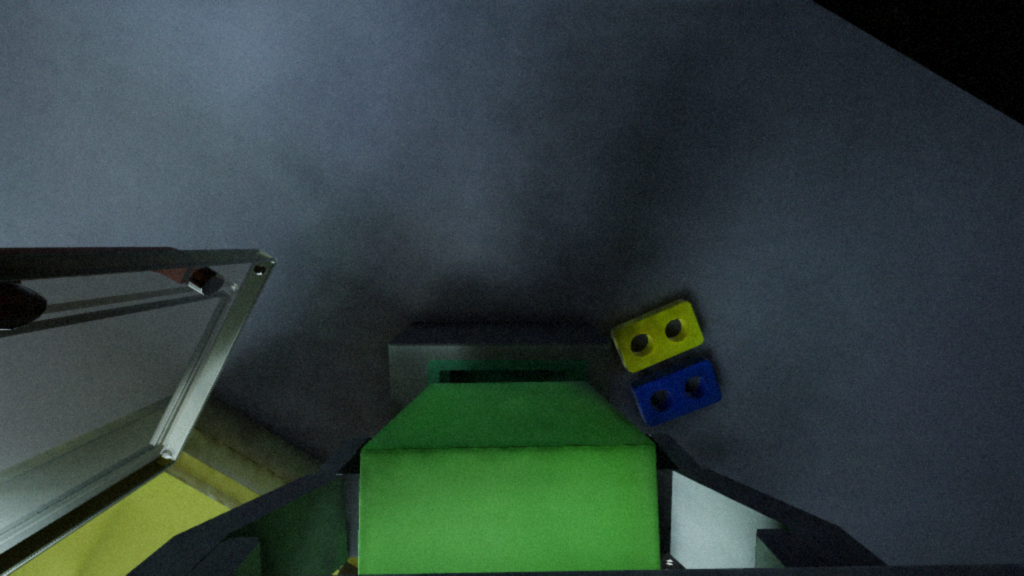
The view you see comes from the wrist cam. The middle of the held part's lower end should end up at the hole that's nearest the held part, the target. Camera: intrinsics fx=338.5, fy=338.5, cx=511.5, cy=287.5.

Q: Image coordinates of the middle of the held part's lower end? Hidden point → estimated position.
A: (508, 456)
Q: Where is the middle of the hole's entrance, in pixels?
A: (508, 430)
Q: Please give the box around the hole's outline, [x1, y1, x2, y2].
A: [439, 369, 577, 487]
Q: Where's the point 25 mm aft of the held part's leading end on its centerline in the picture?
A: (509, 491)
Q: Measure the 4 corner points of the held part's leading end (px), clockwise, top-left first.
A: (429, 382), (585, 380), (589, 531), (428, 534)
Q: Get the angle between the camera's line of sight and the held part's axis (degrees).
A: 22.4
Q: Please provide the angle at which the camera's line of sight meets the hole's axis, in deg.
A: 30.1
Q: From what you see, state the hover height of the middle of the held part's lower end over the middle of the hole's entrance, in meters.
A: 0.024
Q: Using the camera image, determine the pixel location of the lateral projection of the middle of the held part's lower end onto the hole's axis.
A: (508, 465)
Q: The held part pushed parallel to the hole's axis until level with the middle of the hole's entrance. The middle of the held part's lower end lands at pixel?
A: (508, 422)
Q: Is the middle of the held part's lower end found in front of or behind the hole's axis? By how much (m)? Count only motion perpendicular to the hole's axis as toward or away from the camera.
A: 0.004 m in front
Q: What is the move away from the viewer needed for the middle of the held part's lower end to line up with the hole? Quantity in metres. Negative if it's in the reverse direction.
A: 0.004
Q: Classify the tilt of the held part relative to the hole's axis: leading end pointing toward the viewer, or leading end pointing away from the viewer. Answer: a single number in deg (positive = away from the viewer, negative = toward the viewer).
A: 11.4
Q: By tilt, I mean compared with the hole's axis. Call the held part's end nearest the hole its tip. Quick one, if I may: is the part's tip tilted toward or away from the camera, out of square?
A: Away
